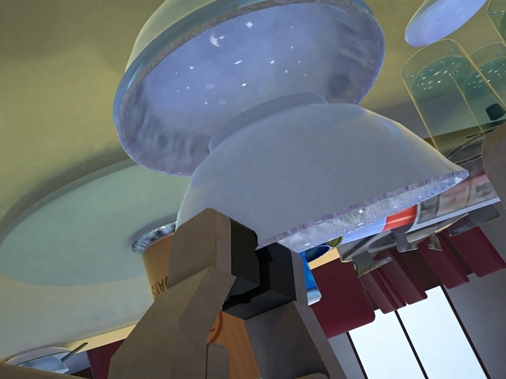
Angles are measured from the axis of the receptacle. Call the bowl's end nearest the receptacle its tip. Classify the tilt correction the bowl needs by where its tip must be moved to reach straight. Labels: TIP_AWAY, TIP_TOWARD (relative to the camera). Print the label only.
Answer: TIP_AWAY
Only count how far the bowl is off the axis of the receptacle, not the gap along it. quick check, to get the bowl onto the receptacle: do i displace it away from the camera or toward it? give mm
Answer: away from the camera, 5.8 mm
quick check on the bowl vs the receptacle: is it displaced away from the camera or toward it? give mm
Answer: toward the camera, 5.8 mm
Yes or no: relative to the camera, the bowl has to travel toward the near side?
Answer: No
